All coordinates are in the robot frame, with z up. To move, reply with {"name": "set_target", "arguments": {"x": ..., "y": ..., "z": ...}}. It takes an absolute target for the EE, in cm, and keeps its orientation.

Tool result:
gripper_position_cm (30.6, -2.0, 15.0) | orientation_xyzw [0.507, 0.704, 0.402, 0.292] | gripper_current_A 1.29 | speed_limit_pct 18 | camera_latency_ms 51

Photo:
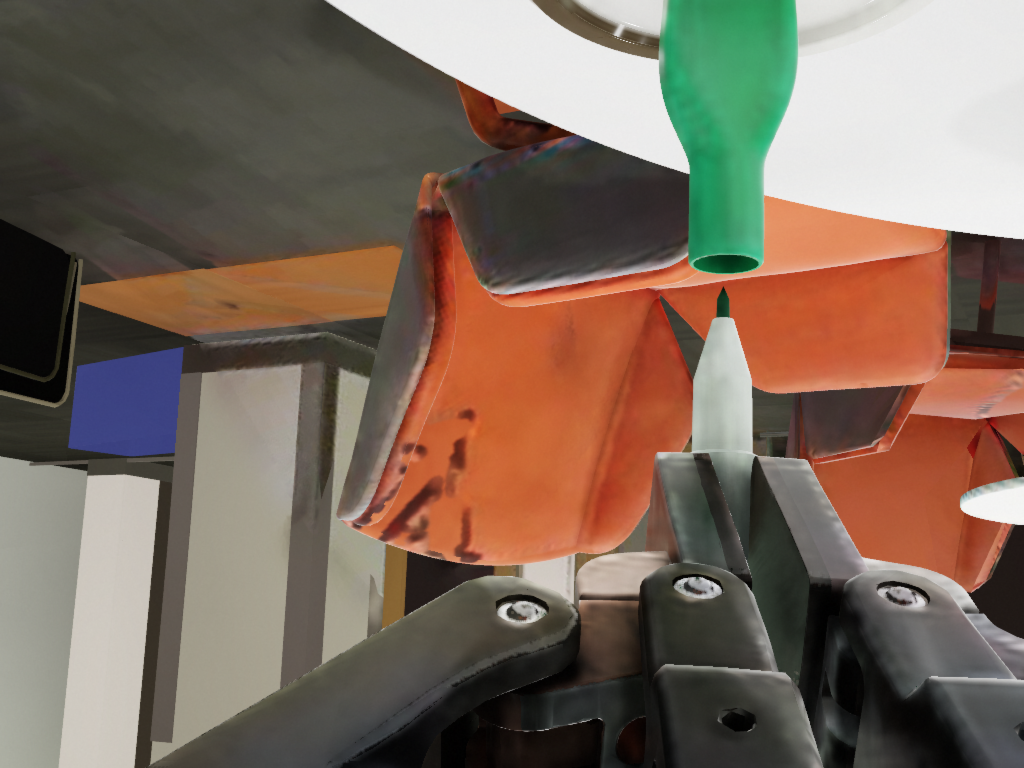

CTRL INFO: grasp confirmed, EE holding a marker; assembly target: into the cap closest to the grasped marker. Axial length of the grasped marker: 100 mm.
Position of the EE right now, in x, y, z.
(30.6, -2.0, 15.0)

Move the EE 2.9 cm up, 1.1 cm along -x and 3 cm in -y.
{"name": "set_target", "arguments": {"x": 29.5, "y": -5.0, "z": 17.9}}

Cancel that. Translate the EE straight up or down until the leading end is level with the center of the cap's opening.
{"name": "set_target", "arguments": {"x": 30.6, "y": -2.0, "z": 14.7}}
